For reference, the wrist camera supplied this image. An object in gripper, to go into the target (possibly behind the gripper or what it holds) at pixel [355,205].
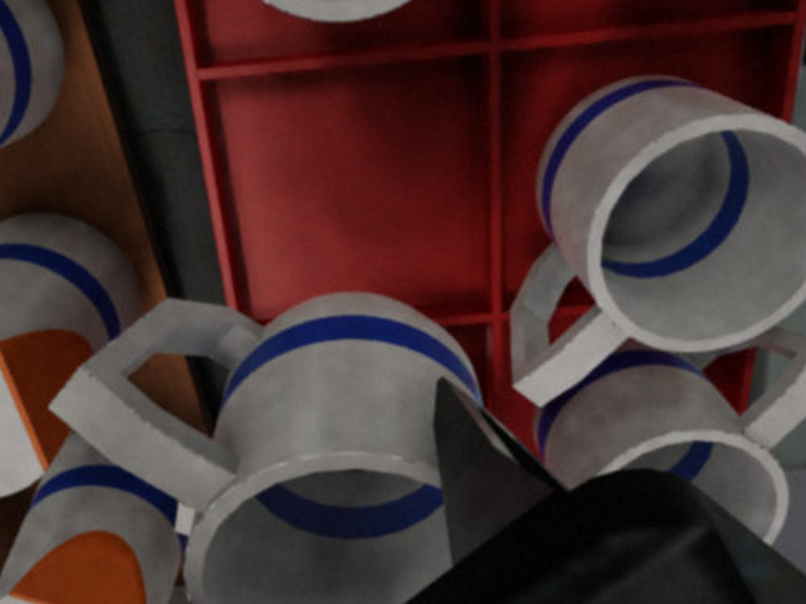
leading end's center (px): (352, 382)
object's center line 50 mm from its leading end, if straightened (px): (358, 534)
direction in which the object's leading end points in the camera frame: [0.00, -0.48, 0.88]
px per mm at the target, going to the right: 3.6
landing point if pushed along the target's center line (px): (348, 288)
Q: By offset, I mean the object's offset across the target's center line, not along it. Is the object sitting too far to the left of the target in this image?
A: Yes
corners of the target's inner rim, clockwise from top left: (197, 79), (489, 51), (492, 314), (241, 336)
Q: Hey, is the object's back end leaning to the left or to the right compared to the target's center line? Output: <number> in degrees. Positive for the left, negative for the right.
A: +1
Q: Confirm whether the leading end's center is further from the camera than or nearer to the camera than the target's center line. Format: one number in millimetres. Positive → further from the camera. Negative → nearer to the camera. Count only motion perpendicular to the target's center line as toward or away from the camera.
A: +25.3
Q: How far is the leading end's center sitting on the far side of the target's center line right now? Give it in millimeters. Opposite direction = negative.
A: +25.3
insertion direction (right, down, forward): [-0.02, -0.43, 0.90]
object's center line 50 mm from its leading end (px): (352, 547)
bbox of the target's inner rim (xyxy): [197, 51, 492, 336]
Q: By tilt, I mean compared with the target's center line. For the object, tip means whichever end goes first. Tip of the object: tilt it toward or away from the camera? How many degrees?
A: Away, 4°
